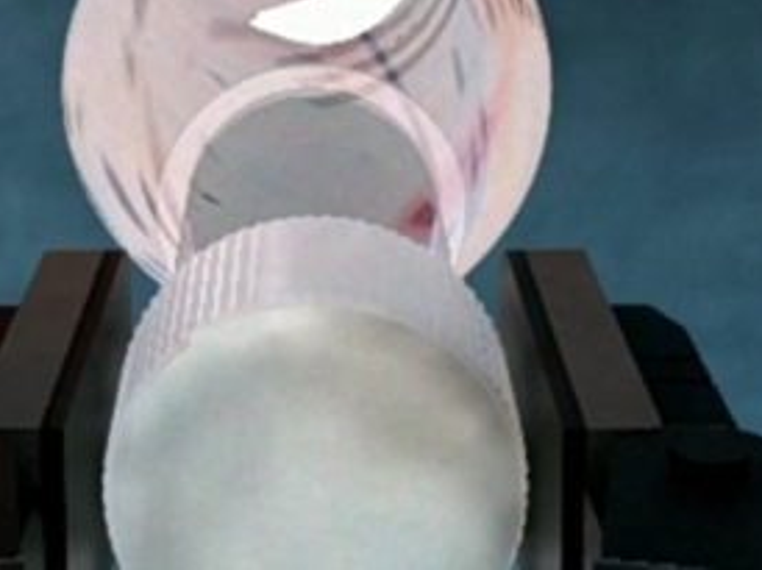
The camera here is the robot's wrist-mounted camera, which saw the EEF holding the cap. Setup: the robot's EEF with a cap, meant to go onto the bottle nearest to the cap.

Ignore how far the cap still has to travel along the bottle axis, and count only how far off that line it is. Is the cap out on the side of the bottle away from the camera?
Yes
